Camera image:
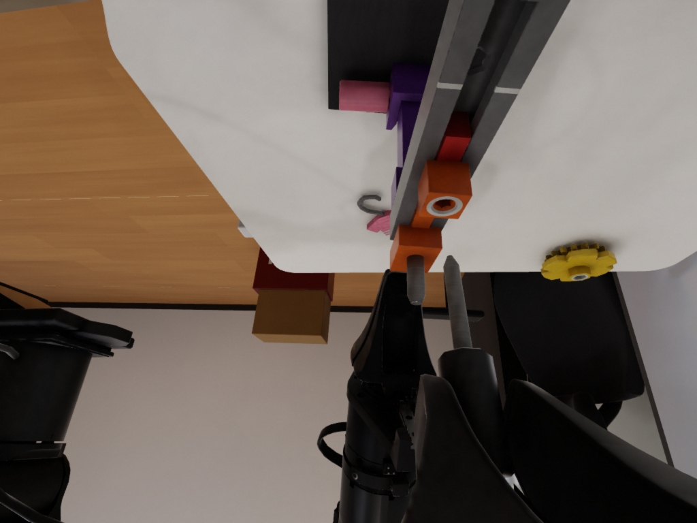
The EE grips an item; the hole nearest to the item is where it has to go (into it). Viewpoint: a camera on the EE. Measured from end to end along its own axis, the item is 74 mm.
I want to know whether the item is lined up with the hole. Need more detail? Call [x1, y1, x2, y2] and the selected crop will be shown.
[350, 130, 560, 340]
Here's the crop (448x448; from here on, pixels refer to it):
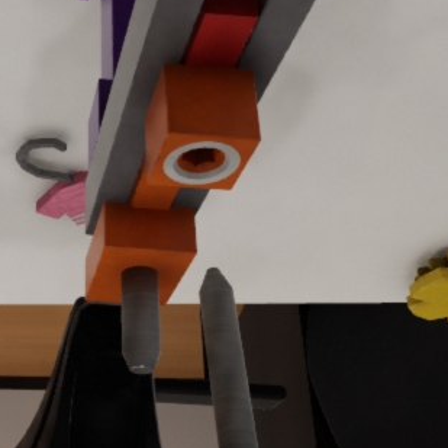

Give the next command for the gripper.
Swing the item's rear end 3 deg to the left and 8 deg away from the viewer, pivoting on its leading end. Shift the item 1 mm to the left and 2 mm away from the viewer. Then guide it straight in.

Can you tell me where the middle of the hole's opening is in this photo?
[201, 163]

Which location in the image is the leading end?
[212, 269]

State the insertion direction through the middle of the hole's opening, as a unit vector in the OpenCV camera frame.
[0.06, -0.90, 0.43]

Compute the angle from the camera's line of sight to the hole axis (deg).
56 deg

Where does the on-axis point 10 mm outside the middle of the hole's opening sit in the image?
[204, 206]

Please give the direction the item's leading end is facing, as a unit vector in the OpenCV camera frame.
[0.04, -0.82, 0.56]

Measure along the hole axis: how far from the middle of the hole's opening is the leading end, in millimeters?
25 mm

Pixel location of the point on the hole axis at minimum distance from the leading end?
[209, 273]
